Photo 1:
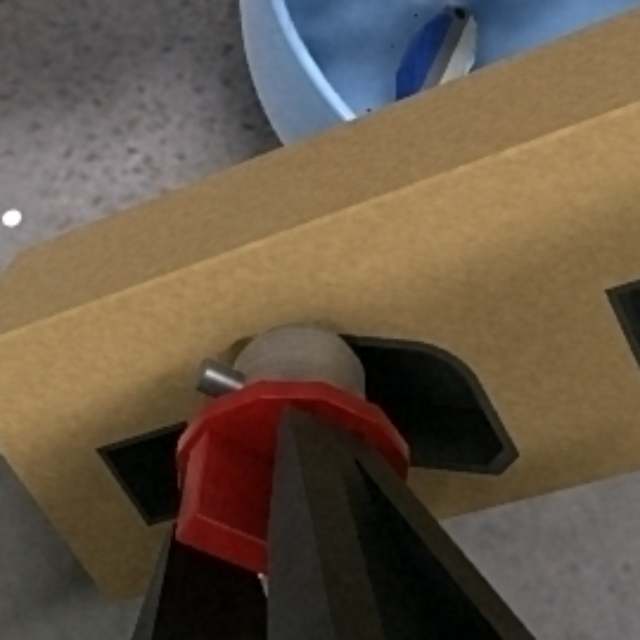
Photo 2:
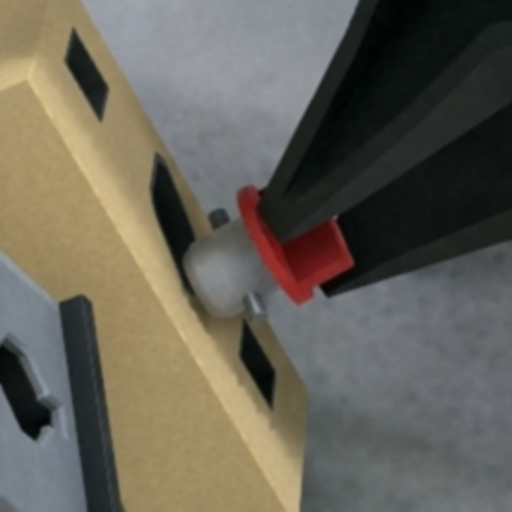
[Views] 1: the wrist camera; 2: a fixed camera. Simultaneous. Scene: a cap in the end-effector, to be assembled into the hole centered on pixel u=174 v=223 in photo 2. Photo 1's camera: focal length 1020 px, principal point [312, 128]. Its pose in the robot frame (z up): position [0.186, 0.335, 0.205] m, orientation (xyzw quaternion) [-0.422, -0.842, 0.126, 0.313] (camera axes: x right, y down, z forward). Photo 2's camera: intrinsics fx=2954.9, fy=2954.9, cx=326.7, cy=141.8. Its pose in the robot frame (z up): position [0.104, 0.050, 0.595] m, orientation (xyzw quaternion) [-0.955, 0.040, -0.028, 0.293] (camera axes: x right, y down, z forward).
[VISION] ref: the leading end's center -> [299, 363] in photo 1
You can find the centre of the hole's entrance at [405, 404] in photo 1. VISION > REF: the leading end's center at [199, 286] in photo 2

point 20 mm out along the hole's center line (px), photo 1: [393, 520]
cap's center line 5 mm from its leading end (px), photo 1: [297, 391]
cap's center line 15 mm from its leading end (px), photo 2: [263, 251]
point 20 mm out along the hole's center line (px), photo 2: [262, 187]
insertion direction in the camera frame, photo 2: [-0.90, 0.37, 0.24]
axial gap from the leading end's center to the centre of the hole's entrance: 2 mm
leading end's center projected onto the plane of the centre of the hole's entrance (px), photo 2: [191, 290]
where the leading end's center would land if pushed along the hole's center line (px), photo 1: [302, 354]

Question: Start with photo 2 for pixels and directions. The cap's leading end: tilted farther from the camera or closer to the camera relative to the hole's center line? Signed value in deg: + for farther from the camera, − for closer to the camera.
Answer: -5.8

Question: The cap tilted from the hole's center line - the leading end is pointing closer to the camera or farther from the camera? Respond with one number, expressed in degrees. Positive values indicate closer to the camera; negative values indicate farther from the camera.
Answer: +5.8

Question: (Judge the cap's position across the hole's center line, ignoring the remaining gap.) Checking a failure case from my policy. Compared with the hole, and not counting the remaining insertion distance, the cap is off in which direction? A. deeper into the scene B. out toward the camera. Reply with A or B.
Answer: B

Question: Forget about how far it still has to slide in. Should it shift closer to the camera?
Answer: No

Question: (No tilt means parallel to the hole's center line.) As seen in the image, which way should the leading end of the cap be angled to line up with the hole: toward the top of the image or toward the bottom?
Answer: top

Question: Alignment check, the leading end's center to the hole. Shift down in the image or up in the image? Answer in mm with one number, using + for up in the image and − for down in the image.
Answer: +14

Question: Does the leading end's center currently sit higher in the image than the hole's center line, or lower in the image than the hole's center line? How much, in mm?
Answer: lower, 14 mm
